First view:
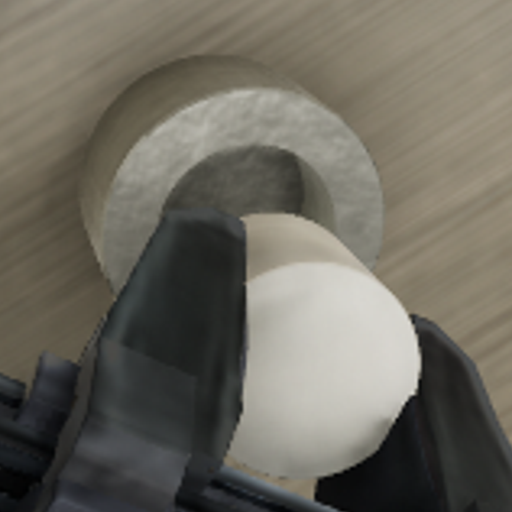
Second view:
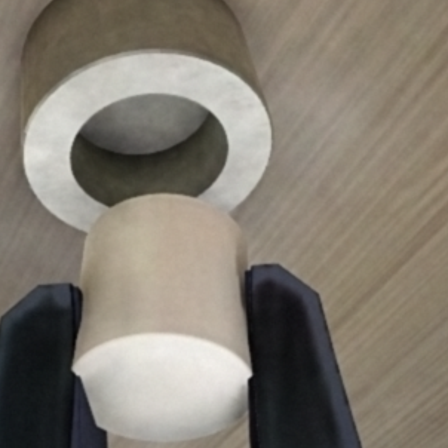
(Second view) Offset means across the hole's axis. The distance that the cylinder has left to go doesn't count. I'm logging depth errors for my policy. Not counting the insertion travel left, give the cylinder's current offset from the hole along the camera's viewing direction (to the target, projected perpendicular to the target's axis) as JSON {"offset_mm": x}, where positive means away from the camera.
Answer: {"offset_mm": 4.8}

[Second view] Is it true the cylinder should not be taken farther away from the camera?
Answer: Yes

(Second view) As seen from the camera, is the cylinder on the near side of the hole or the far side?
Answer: far

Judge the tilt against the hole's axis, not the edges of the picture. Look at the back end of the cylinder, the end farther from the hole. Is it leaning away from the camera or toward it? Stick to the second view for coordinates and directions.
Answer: Toward it

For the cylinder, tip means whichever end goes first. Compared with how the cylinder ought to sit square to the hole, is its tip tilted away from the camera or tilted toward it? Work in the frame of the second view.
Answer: Away from the camera

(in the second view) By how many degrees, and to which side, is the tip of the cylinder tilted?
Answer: 8° to the right

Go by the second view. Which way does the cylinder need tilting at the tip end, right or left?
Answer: Left
